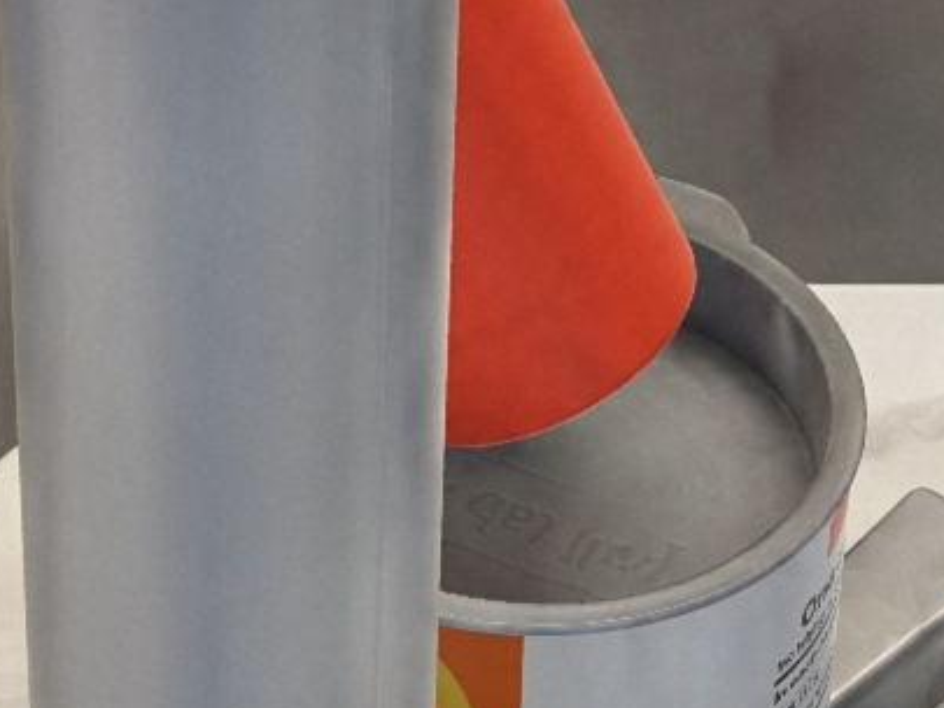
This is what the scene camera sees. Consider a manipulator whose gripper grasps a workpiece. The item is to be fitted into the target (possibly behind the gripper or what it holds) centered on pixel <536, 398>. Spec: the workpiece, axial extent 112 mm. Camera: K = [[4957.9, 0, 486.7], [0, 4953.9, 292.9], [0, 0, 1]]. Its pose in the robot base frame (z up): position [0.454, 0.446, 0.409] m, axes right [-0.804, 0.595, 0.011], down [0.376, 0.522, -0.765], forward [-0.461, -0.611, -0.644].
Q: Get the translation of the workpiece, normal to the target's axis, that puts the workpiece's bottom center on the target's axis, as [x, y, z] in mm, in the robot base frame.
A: [0.0, -0.7, 0.0]

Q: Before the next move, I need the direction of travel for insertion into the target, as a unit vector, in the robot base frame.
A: [0.00, 0.00, -1.00]

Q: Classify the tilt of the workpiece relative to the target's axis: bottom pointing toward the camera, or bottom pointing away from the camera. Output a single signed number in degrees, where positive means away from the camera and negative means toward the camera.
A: -5

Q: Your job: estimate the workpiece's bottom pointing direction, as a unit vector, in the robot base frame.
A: [-0.29, 0.33, -0.90]

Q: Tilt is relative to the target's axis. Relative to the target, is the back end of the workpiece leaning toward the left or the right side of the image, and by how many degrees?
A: Toward the left side, 25 degrees

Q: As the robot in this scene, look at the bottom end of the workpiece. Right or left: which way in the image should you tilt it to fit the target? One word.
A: left
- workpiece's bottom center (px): [542, 338]
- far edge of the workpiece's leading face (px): [550, 239]
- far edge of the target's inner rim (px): [541, 212]
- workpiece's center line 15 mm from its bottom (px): [478, 222]
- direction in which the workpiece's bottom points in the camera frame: [0.42, 0.75, 0.51]
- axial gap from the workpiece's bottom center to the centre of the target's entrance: 8.5 mm
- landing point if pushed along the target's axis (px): [540, 402]
